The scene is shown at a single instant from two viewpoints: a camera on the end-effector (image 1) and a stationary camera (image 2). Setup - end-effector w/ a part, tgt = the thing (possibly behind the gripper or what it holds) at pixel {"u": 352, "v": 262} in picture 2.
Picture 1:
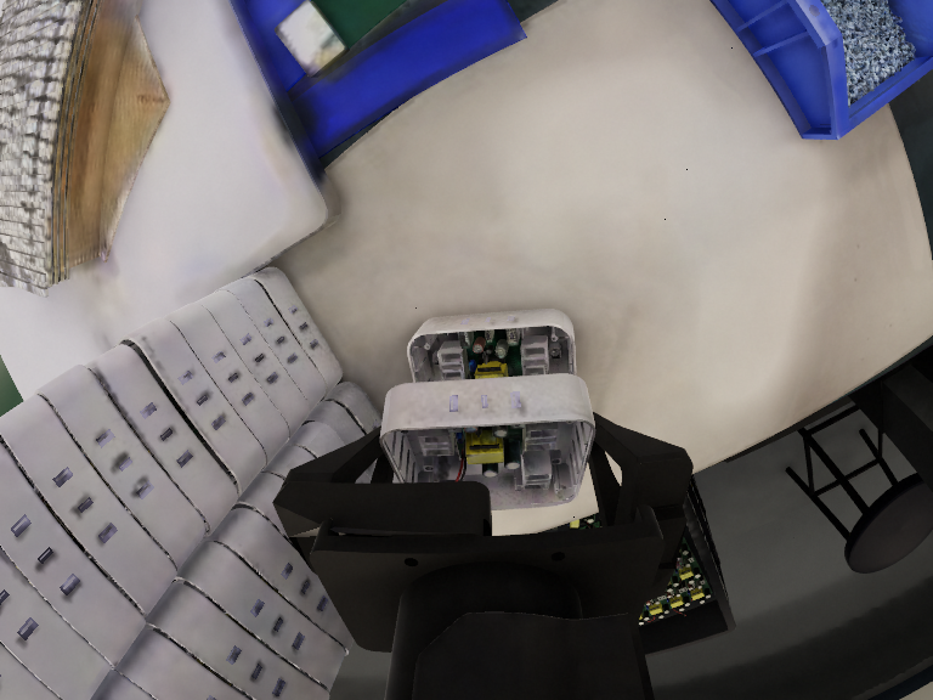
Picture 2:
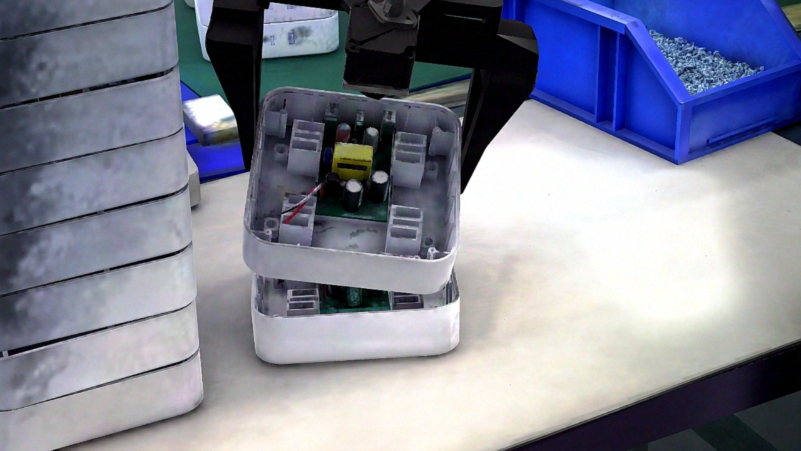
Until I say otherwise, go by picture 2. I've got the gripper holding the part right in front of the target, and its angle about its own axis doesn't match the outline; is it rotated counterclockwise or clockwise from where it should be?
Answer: It's rotated 6° clockwise from where it should be.
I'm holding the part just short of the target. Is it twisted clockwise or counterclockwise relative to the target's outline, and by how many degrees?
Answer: Clockwise, 6 degrees.
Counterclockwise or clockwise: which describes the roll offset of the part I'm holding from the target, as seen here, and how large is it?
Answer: Clockwise, 6°.
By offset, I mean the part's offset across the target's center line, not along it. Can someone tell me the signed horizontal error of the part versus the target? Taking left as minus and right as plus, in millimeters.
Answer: +1 mm
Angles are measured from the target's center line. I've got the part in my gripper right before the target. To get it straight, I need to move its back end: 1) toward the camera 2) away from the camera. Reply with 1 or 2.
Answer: 2
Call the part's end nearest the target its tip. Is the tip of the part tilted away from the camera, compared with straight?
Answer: Yes
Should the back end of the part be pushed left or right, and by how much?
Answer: Left, 7°
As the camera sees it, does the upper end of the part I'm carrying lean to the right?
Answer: Yes
